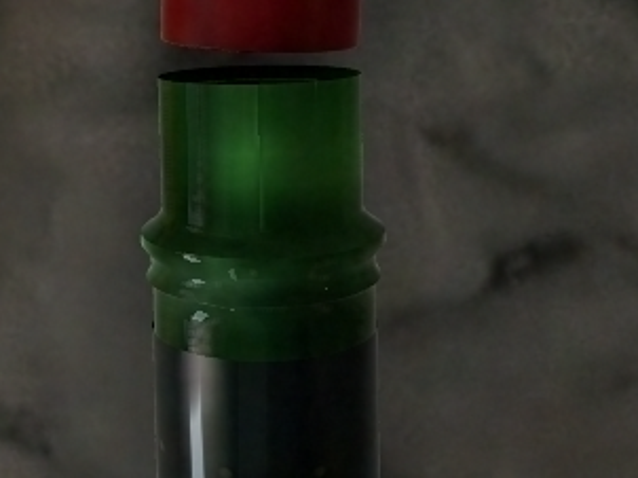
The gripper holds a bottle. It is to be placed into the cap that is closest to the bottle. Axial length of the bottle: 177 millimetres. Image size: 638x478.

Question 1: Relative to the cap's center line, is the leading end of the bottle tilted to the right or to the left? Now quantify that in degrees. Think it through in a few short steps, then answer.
Leading end at x=259, y=73
30 mm back along its center line: x=264, y=339
If it were straight, that would be at x=250, y=334
The difference has a component of 14.9 px to the right
At about 8.85 px/mm, that's 14.9 / 8.85 = 1.7 mm
Its back end leans asin(1.7 / 30) = 3° that way, so its leading end points to the left
Answer: 3° left
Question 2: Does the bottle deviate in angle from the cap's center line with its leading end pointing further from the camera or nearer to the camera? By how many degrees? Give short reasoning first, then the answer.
Leading end at x=259, y=73
30 mm back along its center line: x=264, y=339
If it were straight, that would be at x=250, y=334
The difference has a component of 4.9 px nearer to the camera
At about 3.4 px/mm, that's 4.9 / 3.4 = 1.4 mm
Its back end leans asin(1.4 / 30) = 3° that way, so its leading end points further from the camera
Answer: 3° further
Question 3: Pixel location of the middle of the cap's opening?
x=259, y=40
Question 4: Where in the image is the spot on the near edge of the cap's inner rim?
x=259, y=52
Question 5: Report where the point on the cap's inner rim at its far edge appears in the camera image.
x=260, y=30
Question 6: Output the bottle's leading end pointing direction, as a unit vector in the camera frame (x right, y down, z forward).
[-0.03, -1.00, -0.09]
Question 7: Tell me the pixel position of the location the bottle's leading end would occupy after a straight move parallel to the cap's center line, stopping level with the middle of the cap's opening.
x=259, y=49
